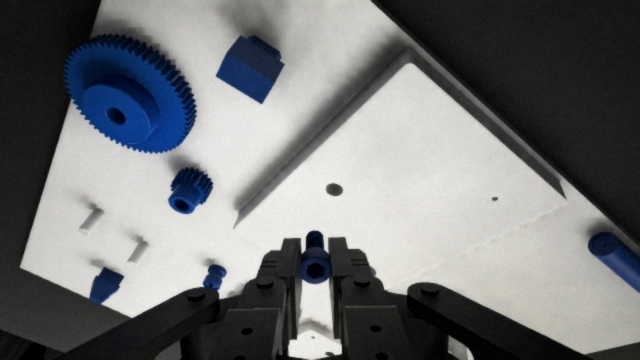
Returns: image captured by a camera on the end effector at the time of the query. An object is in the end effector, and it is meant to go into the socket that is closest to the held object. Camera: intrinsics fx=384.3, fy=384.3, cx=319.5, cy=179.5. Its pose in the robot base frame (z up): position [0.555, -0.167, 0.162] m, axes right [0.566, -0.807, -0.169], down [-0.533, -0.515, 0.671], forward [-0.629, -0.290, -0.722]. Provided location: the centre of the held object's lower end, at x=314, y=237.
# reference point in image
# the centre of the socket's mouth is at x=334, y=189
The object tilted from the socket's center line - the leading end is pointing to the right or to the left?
Left

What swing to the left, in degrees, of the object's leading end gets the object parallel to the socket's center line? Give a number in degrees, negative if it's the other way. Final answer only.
-6.8

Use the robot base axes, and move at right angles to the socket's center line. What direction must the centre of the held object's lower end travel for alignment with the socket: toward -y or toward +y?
-y

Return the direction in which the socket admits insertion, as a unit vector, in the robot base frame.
[0.00, 0.00, -1.00]

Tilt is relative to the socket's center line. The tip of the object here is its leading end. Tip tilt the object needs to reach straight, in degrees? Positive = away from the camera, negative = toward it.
-26.0°

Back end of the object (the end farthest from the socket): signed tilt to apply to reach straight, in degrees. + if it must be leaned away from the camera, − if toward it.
26.0°

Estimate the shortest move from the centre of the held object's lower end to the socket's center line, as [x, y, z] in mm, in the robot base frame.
[2.4, -3.6, 0.0]

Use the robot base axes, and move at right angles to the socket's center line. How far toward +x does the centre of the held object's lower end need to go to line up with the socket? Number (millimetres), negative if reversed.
2.4
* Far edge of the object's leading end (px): x=313, y=245
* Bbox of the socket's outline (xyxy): [325, 183, 342, 196]
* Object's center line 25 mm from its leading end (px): x=315, y=266
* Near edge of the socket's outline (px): x=335, y=183
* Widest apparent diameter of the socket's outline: 17 px
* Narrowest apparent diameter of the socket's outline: 12 px
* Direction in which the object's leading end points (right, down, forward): [-0.02, -0.32, 0.95]
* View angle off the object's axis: 27.0°
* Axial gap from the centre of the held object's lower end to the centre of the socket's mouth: 32.8 mm
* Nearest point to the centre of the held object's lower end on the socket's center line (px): x=323, y=239
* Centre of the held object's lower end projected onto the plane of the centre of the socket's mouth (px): x=325, y=188
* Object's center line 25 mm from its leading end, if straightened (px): x=303, y=285
